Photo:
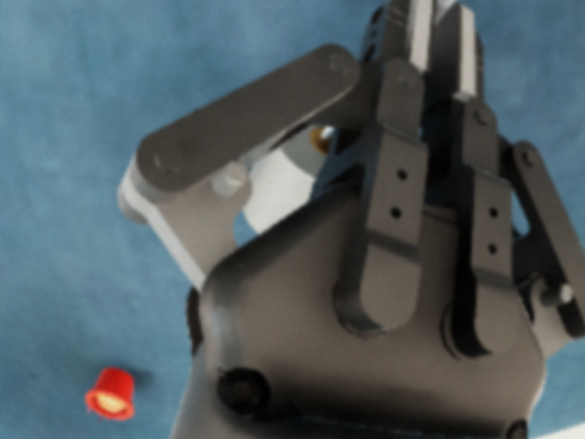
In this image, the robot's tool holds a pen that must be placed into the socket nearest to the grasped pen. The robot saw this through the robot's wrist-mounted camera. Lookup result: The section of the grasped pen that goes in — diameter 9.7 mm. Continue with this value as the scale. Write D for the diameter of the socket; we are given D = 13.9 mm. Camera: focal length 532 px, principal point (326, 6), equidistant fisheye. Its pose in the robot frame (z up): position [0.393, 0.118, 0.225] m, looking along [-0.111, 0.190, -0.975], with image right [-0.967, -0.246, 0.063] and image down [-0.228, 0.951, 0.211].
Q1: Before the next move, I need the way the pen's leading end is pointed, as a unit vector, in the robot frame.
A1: [0.26, 0.90, -0.35]
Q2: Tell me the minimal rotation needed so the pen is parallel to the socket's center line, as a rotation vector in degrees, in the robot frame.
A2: [5, 1, 7]
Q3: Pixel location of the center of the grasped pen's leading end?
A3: (325, 136)
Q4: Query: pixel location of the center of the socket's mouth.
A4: (329, 142)
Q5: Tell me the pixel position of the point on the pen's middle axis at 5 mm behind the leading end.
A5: (331, 128)
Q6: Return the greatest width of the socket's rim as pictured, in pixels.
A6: 35 px
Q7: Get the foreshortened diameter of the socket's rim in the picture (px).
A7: 22 px
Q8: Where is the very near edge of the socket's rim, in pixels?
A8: (323, 152)
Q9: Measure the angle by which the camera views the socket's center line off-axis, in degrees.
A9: 51°
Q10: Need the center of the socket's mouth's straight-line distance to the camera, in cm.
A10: 21.2 cm
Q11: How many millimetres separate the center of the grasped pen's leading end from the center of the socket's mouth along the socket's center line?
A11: 1.4 mm
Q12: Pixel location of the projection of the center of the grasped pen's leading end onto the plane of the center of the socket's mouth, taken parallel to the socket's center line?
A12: (323, 138)
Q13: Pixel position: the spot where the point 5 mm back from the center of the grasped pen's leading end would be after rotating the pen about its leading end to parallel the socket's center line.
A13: (329, 127)
